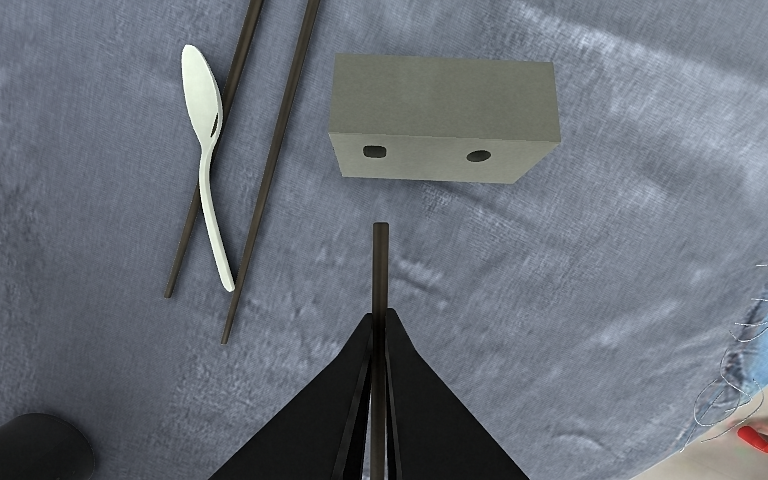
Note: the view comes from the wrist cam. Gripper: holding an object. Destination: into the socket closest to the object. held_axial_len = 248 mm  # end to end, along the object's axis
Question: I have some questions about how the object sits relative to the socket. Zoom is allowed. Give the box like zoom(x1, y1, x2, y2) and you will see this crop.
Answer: zoom(280, 100, 500, 320)
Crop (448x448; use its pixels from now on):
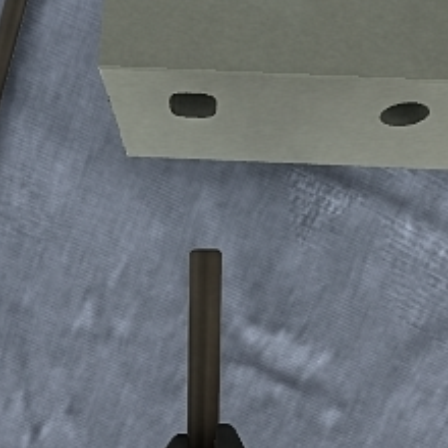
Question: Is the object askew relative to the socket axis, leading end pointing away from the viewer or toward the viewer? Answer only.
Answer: toward
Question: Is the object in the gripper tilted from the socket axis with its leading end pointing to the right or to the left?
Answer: left
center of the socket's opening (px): (193, 105)
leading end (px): (205, 249)
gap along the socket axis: 31.5 mm
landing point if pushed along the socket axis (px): (212, 99)
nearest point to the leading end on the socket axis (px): (185, 252)
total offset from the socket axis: 4.9 mm
